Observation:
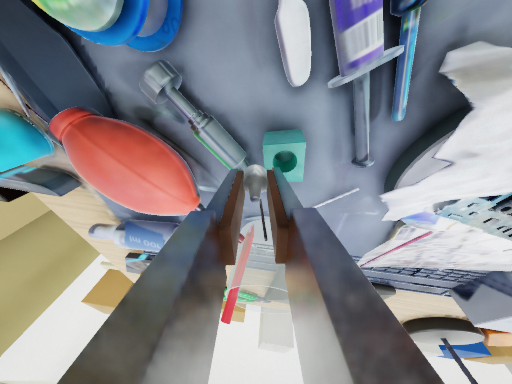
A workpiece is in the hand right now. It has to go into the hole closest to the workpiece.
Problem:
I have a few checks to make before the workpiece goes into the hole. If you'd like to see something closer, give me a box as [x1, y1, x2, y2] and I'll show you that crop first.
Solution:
[180, 130, 340, 290]
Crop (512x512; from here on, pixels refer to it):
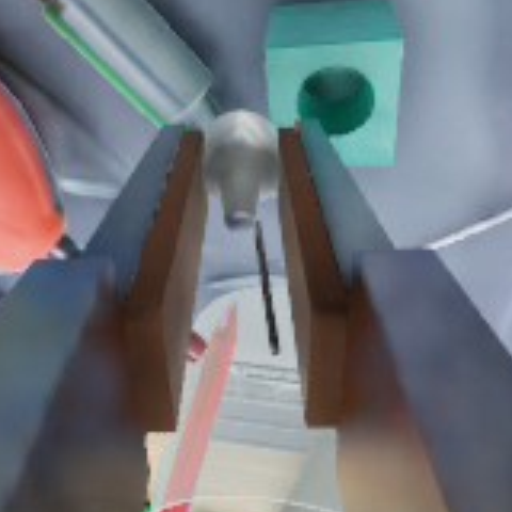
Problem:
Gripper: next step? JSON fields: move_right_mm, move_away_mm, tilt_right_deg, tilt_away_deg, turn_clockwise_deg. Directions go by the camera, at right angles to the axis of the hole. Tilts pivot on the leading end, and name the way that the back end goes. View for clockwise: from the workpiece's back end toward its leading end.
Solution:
{"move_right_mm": 16.9, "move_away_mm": 2.7, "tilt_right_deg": -6, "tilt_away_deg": -2, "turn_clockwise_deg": 0}
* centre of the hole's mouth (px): (334, 102)
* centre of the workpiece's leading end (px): (241, 143)
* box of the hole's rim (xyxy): [295, 65, 375, 136]
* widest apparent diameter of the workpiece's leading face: 75 px
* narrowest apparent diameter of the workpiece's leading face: 62 px
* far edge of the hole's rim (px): (330, 136)
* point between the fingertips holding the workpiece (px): (241, 168)
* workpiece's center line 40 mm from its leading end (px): (234, 347)
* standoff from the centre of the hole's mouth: 22.5 mm
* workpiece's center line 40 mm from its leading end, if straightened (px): (197, 339)
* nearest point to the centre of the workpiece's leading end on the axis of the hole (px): (338, 163)
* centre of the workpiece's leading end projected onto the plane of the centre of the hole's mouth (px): (254, 86)
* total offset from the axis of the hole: 17.1 mm
